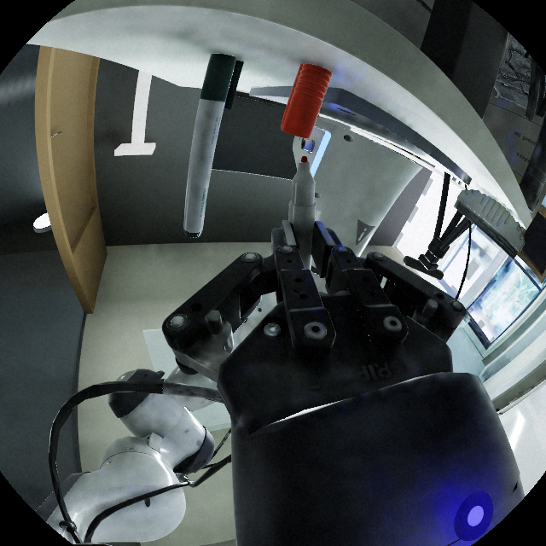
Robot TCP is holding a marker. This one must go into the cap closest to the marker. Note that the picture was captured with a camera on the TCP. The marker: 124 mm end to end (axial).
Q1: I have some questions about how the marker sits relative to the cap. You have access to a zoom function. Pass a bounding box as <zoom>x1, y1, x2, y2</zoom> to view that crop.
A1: <zoom>260, 90, 360, 190</zoom>
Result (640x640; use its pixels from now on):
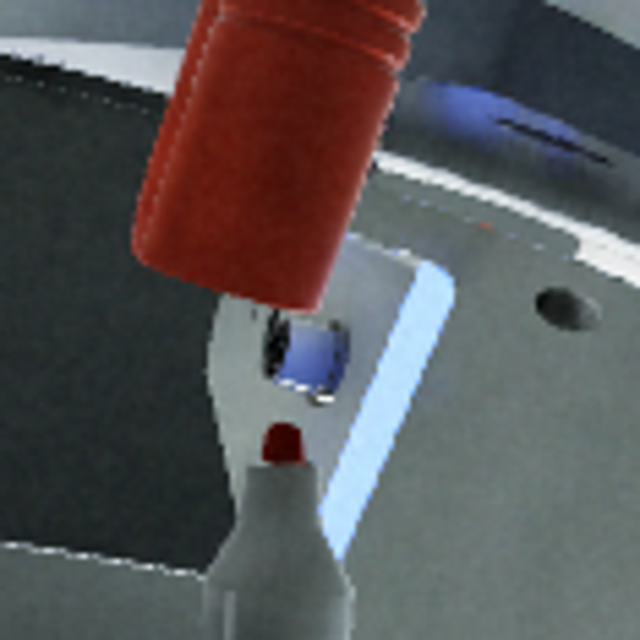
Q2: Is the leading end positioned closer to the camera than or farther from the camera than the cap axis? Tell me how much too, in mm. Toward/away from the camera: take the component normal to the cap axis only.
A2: Hard to tell from this view: somewhere between 2.0 mm closer and 22.0 mm farther. I'd look again from closer, or from another side.
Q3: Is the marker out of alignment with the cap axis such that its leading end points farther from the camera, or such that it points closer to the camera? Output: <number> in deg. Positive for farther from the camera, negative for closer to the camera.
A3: 5.5
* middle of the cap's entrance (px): [226, 284]
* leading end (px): [284, 422]
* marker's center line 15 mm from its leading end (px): [278, 573]
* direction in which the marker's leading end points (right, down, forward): [0.00, -0.84, -0.55]
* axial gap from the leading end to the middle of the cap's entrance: 11.7 mm
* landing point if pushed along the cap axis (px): [321, 309]
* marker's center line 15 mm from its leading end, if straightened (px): [237, 562]
